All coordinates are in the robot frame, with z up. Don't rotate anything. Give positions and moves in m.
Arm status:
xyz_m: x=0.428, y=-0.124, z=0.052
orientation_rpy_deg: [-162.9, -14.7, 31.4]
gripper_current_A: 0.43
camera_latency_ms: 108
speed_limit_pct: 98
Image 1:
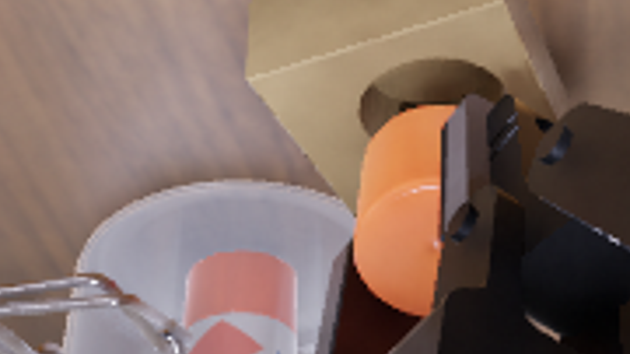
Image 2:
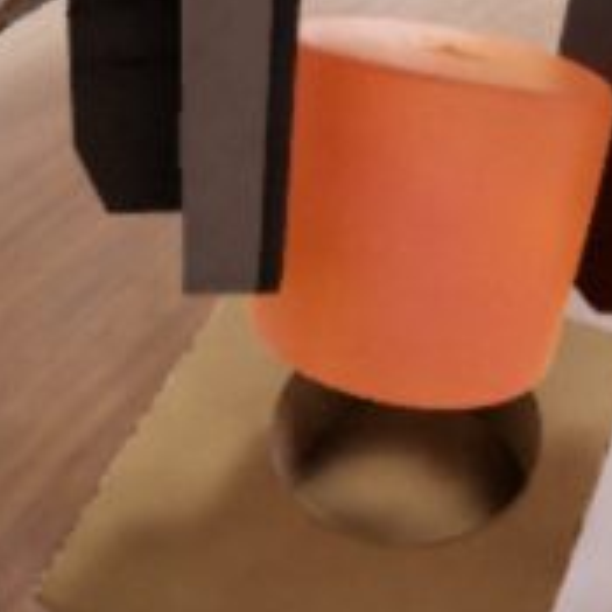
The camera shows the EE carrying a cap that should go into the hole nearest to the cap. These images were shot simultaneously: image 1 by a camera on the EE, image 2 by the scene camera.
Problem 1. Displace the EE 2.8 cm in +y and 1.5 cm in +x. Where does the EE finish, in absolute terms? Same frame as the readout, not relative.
x=0.443, y=-0.096, z=0.052
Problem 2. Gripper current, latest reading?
0.43 A
